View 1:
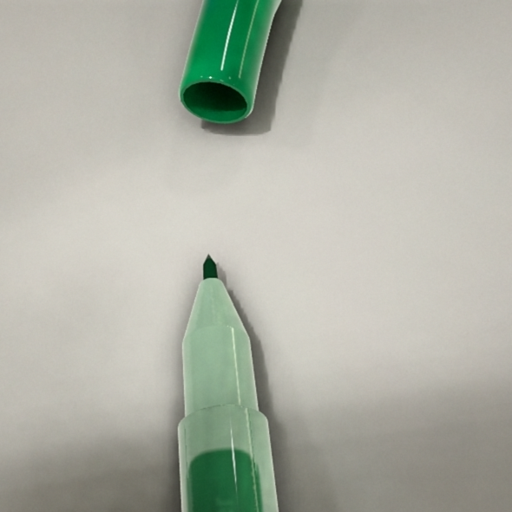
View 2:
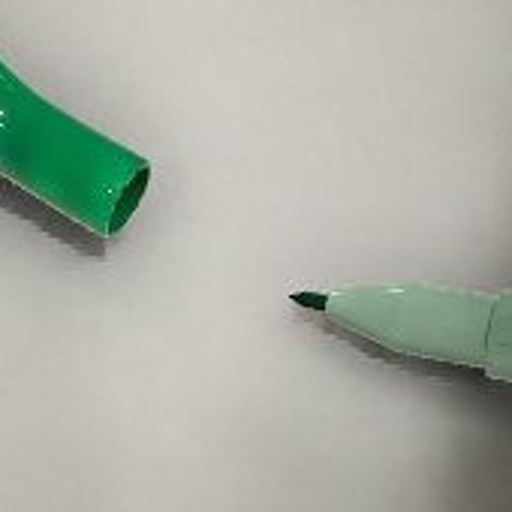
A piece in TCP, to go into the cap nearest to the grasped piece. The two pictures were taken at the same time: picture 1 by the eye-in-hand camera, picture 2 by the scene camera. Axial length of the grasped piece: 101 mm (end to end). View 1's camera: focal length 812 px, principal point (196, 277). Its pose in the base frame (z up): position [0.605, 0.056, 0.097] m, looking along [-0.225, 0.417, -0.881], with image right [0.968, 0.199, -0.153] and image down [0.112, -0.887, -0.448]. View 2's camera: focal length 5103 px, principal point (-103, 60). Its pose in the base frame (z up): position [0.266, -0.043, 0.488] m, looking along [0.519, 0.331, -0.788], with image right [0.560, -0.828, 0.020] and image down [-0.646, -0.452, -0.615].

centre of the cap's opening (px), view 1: (215, 102)
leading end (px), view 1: (208, 253)
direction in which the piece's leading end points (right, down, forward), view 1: [-0.06, -0.81, 0.59]
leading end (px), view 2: (286, 296)
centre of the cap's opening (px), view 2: (128, 200)
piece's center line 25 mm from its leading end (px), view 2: (496, 333)
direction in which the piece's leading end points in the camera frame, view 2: [-0.95, -0.16, 0.29]
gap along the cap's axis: 0.0209 m
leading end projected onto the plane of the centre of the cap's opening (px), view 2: (135, 209)
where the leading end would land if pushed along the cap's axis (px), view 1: (236, 122)
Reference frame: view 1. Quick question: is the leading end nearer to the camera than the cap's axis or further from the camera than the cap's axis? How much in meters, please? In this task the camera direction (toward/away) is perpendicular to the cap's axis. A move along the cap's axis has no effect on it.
further, 0.0038 m
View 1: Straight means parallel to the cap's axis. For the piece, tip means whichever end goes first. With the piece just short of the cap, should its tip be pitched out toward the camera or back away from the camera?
Out toward the camera
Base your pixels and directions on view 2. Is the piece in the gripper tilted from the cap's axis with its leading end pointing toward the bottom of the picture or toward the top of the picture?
down
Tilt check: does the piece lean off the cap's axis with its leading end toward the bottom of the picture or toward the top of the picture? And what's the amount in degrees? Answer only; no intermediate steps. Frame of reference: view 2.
down, 20 deg
